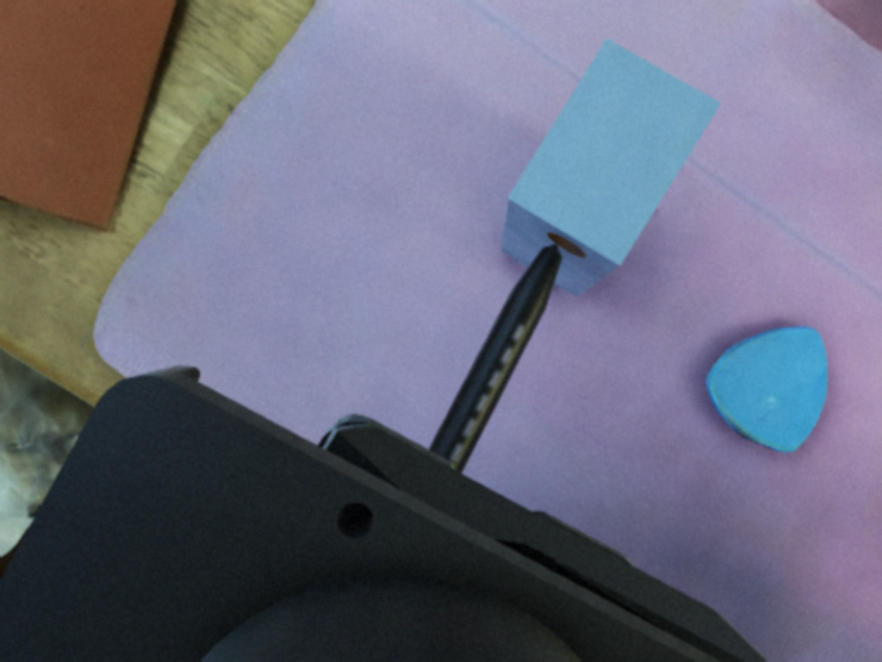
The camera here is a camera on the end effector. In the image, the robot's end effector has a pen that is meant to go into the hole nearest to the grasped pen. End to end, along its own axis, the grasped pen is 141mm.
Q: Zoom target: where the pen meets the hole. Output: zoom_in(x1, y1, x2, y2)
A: zoom_in(440, 190, 650, 400)
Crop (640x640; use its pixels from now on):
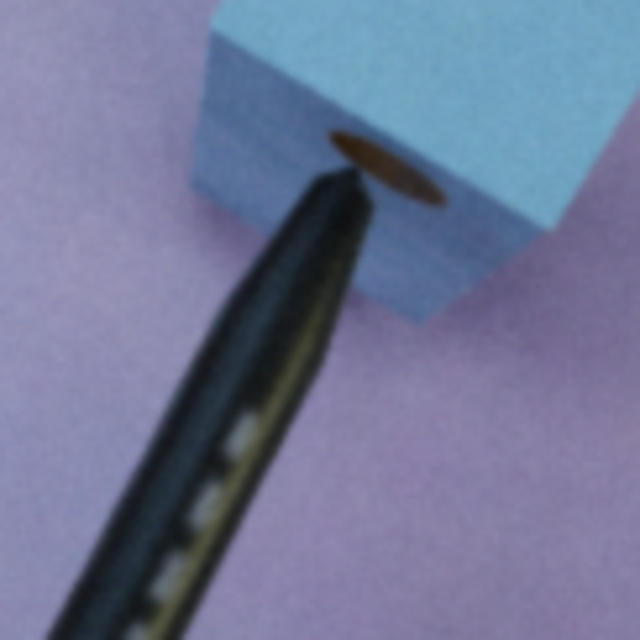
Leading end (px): (358, 164)
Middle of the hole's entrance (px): (386, 168)
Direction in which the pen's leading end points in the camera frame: [0.46, -0.88, 0.09]
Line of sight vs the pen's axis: 74°
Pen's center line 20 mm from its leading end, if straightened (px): (238, 358)
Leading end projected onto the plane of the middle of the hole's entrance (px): (367, 151)
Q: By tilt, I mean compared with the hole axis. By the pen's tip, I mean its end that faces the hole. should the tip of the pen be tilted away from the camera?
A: no
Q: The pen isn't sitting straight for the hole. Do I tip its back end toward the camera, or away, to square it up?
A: Away
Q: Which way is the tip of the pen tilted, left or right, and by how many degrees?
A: Left, 4 degrees
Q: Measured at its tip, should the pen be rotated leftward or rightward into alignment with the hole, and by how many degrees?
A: Rightward, 4°
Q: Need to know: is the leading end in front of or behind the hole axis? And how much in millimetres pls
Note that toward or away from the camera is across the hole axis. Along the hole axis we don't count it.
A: Can't tell exactly from this view: somewhere between 8 mm in front and 2 mm behind. I'd look again from closer, or from another side.
